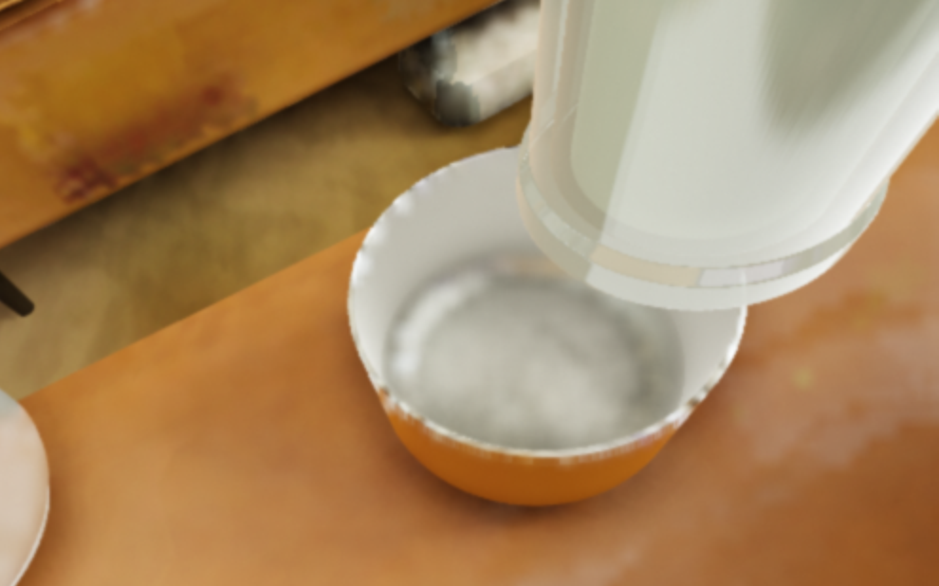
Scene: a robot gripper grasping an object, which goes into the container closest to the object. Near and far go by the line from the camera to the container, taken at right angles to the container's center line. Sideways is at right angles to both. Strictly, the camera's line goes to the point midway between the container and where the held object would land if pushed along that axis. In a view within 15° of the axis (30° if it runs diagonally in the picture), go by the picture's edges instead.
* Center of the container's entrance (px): (531, 279)
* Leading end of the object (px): (677, 182)
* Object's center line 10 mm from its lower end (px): (707, 102)
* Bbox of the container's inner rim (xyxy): [353, 146, 740, 449]
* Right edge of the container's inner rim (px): (740, 310)
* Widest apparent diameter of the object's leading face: 350 px
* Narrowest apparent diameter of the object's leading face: 234 px
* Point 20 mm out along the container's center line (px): (541, 177)
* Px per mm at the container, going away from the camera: 5.8
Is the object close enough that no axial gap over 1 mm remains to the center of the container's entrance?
No
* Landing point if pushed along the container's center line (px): (636, 293)
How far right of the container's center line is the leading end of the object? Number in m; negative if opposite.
0.0139
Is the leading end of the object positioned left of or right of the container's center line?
Right
